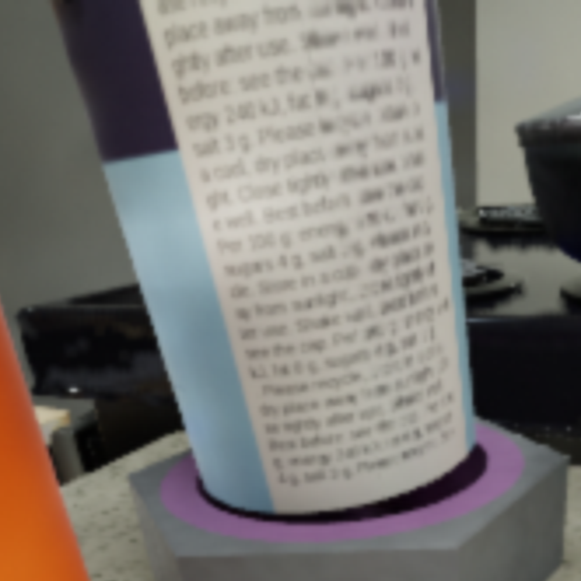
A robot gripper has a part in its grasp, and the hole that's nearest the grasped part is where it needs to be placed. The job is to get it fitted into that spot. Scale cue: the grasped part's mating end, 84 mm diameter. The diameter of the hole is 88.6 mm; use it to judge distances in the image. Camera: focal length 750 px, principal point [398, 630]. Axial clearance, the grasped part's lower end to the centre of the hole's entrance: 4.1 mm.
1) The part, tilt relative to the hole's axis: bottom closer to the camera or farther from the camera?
Farther

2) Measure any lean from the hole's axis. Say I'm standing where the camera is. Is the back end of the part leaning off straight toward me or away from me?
Toward

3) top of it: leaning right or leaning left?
left

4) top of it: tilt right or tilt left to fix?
right

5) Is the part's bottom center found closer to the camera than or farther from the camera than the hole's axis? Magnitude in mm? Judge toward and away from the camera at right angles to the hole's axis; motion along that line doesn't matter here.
Unclear from this view: somewhere between 7.0 mm closer and 6.0 mm farther. I'd look again from closer, or from another side.

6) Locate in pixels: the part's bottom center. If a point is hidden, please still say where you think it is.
[338, 449]

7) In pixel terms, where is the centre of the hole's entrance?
[342, 464]

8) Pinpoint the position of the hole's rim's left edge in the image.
[197, 477]

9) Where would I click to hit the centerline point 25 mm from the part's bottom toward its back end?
[322, 367]

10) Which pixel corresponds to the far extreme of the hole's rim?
[338, 422]

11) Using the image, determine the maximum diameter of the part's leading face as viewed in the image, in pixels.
277

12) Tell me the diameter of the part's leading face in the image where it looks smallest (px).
102

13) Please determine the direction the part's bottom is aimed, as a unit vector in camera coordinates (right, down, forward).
[0.14, 0.81, 0.57]

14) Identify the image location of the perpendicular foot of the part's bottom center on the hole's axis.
[341, 451]

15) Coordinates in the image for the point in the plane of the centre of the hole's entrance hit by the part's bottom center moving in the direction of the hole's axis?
[339, 462]

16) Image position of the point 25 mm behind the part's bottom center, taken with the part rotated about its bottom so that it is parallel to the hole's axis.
[329, 365]
